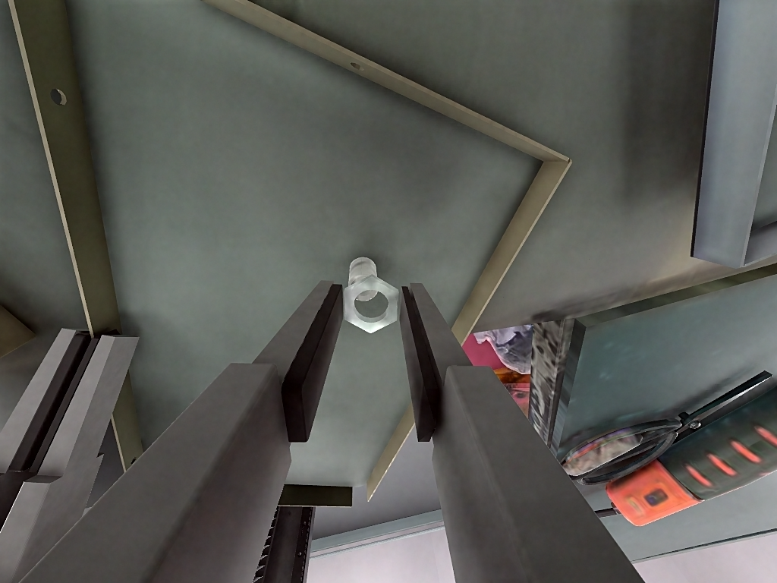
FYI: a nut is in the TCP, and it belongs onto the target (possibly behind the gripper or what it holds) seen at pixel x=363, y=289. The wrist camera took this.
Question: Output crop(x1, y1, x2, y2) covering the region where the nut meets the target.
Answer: crop(330, 250, 430, 350)
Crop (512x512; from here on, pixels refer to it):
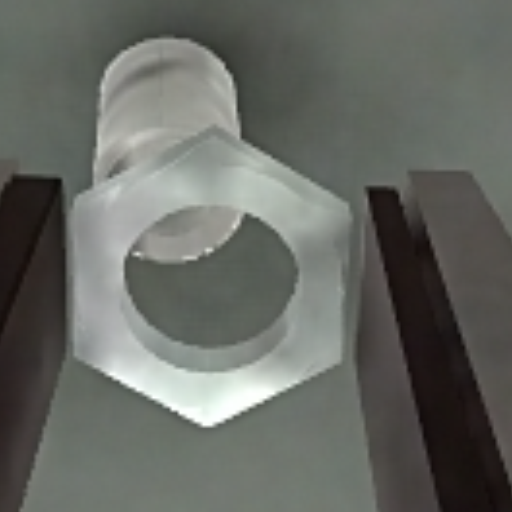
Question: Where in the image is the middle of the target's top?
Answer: [169, 200]
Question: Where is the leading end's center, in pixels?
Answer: [211, 269]
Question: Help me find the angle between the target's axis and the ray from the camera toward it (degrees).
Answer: 29 degrees
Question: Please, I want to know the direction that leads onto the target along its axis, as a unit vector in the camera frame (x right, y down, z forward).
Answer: [-0.10, -0.49, 0.87]
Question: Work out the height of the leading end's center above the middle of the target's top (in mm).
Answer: 9 mm
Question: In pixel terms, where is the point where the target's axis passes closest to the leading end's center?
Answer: [171, 267]
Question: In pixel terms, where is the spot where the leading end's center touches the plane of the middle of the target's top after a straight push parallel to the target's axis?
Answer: [206, 203]
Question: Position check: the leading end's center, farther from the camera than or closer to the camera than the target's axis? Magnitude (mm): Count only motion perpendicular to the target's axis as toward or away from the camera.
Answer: 0 mm
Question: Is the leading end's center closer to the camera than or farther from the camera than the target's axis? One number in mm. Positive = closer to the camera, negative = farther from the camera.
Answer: 0
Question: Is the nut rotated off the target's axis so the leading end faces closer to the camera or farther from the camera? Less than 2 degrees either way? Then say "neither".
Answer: farther
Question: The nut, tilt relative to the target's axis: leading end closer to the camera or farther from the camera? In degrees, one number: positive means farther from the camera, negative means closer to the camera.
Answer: 10
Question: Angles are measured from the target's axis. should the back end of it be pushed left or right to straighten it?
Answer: right
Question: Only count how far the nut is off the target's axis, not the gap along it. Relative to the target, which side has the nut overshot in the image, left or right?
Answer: Right
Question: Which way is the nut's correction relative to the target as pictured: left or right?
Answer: Left
